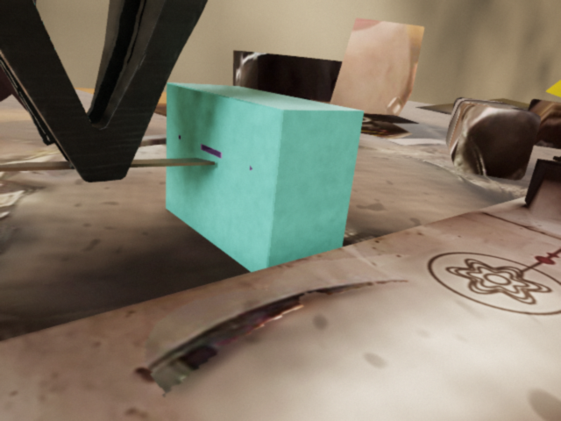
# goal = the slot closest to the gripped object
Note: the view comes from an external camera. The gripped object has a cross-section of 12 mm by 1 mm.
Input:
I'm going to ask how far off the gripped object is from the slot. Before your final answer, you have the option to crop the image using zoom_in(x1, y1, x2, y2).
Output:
zoom_in(100, 90, 240, 230)
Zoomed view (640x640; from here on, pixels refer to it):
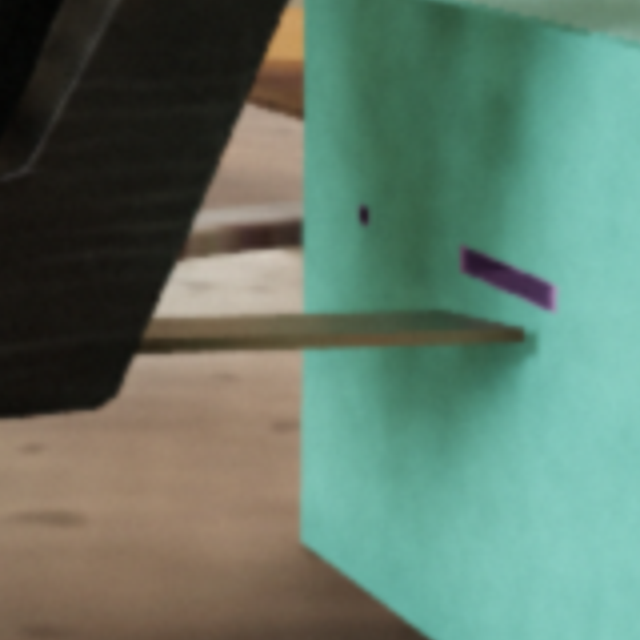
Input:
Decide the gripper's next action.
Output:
Swing the gripped object's back end 2 degrees toward the bottom of the picture, pivoting on its leading end. Turn it 7 degrees clockwise, as seen from its back end. Move the gripped object 3 mm toward the top of the picture and 1 mm to the near side. Then guide it straight in.
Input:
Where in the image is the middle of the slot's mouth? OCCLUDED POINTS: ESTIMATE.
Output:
(506, 278)
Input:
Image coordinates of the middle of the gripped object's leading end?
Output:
(483, 325)
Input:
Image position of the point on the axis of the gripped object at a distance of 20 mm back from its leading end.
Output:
(226, 333)
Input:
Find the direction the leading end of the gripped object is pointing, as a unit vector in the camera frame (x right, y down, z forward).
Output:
[0.77, -0.10, 0.63]
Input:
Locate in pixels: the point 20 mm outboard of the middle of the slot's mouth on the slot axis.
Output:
(248, 293)
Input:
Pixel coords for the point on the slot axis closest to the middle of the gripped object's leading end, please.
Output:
(488, 279)
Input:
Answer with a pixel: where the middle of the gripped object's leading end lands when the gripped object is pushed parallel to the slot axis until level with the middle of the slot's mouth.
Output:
(501, 324)
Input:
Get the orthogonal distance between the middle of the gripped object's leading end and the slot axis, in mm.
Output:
4 mm
